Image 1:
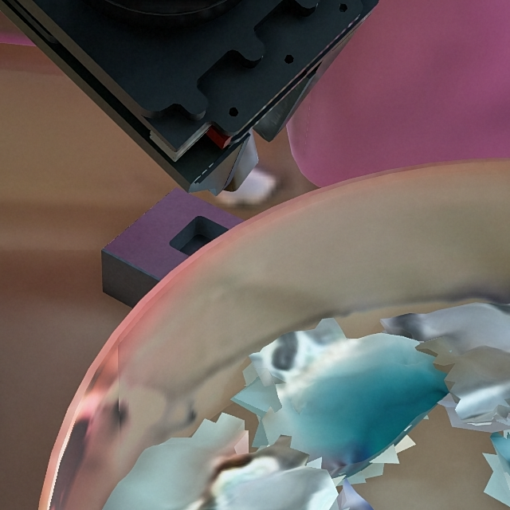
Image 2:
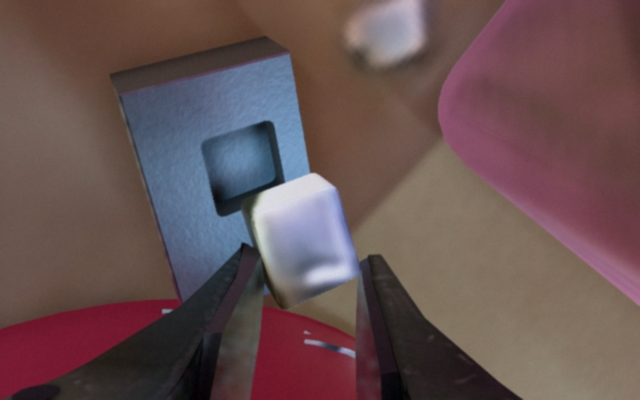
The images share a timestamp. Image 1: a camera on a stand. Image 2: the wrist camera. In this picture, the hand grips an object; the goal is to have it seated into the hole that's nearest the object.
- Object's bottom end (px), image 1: [221, 170]
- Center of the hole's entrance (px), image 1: [208, 242]
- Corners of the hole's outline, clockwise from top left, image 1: [165, 244], [198, 214], [251, 240], [219, 271]
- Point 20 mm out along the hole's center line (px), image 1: [211, 199]
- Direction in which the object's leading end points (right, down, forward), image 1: [0.16, 0.77, 0.62]
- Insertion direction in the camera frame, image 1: [-0.06, 0.73, 0.68]
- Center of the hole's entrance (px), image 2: [245, 169]
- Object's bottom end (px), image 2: [292, 230]
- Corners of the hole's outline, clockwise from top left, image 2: [198, 139], [273, 118], [287, 196], [217, 218]
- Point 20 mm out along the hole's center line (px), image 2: [267, 198]
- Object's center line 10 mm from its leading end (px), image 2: [303, 242]
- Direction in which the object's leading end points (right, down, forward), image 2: [-0.26, -0.20, 0.94]
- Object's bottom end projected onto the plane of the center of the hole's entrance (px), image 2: [251, 177]
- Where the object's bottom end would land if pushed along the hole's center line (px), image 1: [216, 243]

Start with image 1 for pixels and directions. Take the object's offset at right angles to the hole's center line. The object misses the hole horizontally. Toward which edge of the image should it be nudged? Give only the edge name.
left

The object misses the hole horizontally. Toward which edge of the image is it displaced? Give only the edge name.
right

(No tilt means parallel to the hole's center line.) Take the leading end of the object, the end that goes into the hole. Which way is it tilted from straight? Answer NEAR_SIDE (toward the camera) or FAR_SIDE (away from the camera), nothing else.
NEAR_SIDE

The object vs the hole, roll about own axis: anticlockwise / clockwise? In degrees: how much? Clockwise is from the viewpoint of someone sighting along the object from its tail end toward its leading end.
3 degrees anticlockwise

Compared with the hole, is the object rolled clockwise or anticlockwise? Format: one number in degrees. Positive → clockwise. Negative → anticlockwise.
-3

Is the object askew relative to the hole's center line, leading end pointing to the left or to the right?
Right

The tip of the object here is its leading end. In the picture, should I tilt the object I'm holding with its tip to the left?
Yes

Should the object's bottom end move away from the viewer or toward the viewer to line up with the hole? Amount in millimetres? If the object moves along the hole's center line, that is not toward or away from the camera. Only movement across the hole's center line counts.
0.5 mm away
